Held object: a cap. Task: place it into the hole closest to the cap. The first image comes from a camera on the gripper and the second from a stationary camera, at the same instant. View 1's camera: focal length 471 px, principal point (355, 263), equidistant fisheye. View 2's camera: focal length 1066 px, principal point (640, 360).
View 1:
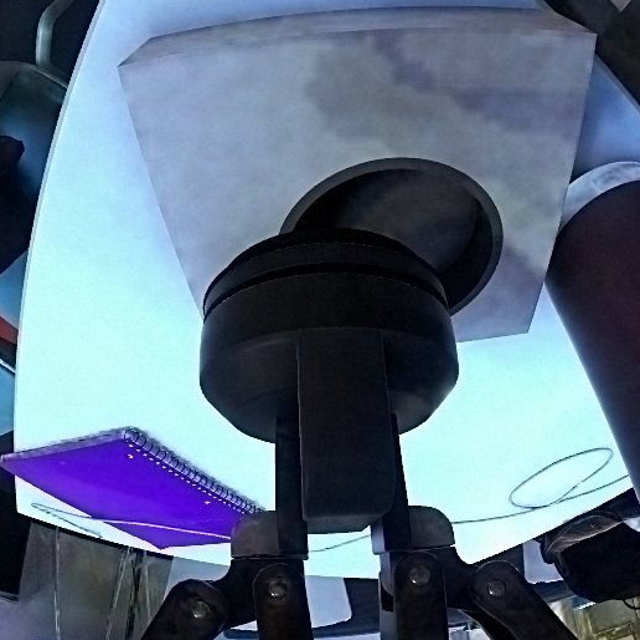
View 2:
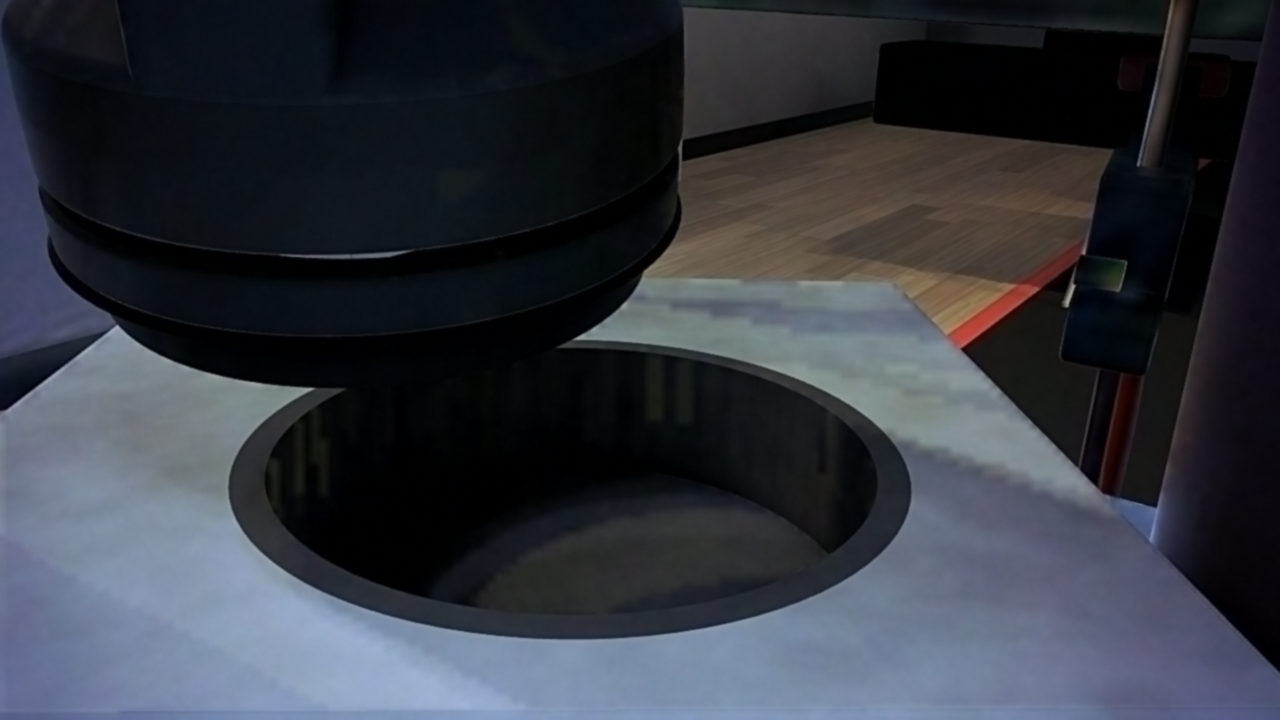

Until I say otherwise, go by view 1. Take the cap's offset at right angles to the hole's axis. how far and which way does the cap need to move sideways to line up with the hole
25.2 mm right

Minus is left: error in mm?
-25.2 mm

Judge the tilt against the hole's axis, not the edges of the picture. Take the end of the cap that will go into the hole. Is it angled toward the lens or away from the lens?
Toward the lens

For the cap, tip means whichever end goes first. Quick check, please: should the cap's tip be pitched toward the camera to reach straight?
No

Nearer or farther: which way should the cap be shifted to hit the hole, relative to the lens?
Farther
